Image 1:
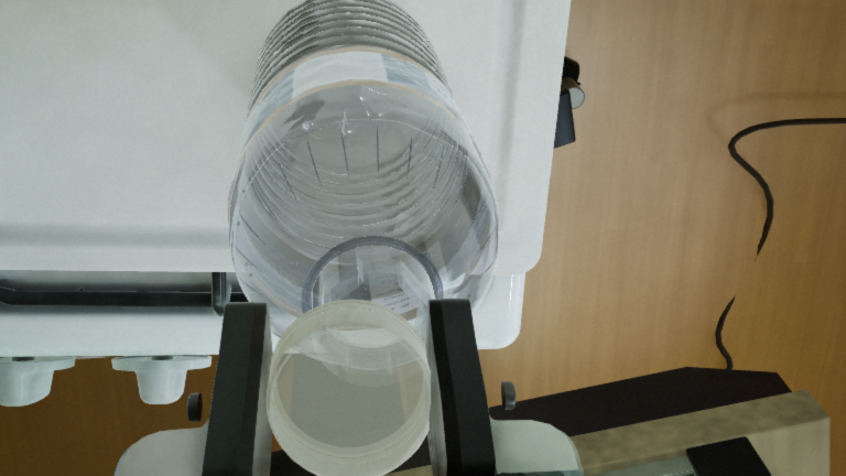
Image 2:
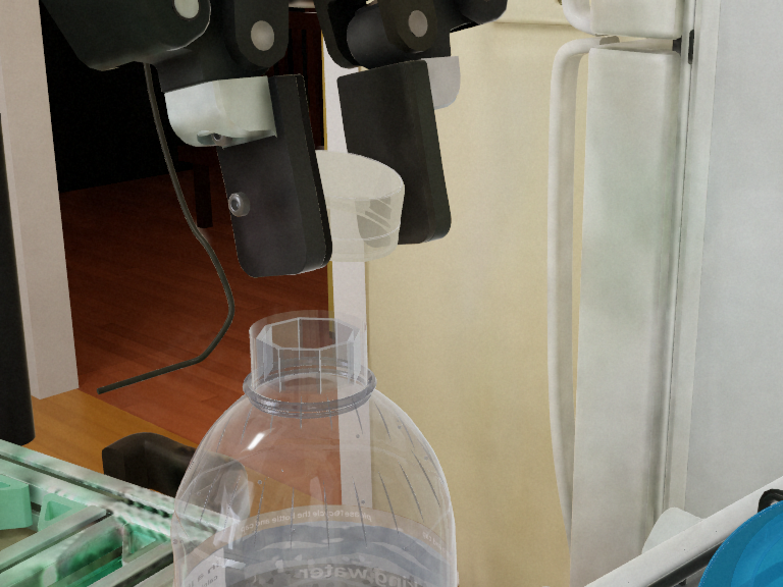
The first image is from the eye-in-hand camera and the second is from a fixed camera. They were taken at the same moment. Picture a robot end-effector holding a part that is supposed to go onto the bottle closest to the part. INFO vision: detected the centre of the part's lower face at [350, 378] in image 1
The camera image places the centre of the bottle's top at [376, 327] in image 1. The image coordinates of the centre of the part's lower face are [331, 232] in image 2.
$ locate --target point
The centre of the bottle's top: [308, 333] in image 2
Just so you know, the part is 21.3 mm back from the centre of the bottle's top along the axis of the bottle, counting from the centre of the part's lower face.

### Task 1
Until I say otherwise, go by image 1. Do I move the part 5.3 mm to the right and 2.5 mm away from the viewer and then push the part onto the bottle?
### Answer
Not yet. Swing the part's rear end 13 degrees away from the viewer, pivoting on its leading end. Then make that move, and slide it straight on.
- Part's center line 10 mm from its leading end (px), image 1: [351, 397]
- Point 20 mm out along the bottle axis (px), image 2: [305, 241]
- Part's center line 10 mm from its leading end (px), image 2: [338, 188]
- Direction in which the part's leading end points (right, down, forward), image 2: [-0.16, 0.88, 0.44]
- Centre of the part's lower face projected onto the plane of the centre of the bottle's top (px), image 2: [334, 329]
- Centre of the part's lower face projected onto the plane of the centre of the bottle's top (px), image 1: [347, 318]

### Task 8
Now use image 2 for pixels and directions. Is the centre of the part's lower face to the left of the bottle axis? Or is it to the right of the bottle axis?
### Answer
Right

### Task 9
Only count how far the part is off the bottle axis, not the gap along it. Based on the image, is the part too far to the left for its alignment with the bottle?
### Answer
No
